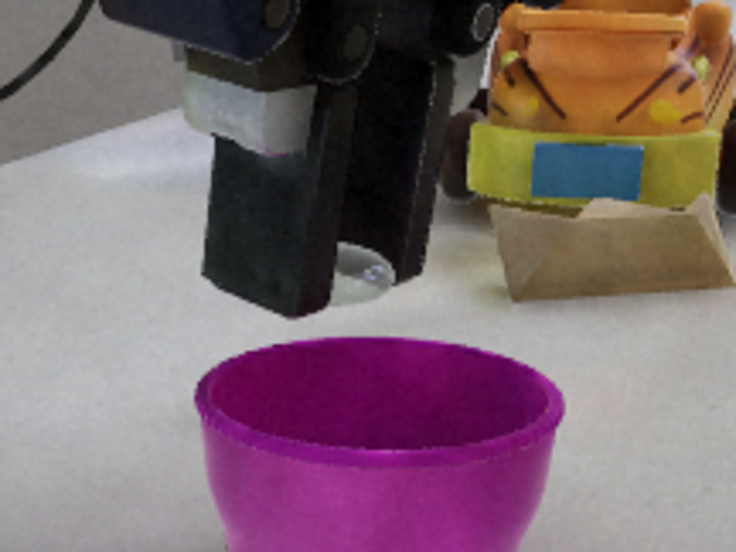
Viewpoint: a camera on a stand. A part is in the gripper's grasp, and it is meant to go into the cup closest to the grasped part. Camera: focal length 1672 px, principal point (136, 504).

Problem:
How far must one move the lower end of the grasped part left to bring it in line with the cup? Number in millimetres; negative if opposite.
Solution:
-8.4

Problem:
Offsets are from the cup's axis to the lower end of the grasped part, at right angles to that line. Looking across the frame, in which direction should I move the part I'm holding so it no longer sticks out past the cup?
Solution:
To the right.

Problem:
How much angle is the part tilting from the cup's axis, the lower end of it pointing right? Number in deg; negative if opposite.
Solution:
-0.2

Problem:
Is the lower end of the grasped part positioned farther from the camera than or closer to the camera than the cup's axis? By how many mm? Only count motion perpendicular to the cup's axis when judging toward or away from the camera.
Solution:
7.2 mm farther

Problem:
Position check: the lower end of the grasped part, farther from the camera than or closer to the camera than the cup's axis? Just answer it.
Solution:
Farther
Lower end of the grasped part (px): (328, 291)
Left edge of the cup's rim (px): (209, 384)
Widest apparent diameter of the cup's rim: 339 px
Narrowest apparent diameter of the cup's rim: 109 px
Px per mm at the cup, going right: 6.2
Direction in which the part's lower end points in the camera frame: [0.01, 0.92, 0.39]
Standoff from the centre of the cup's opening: 14.1 mm
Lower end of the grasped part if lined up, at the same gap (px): (380, 305)
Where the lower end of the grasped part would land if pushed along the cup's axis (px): (326, 373)
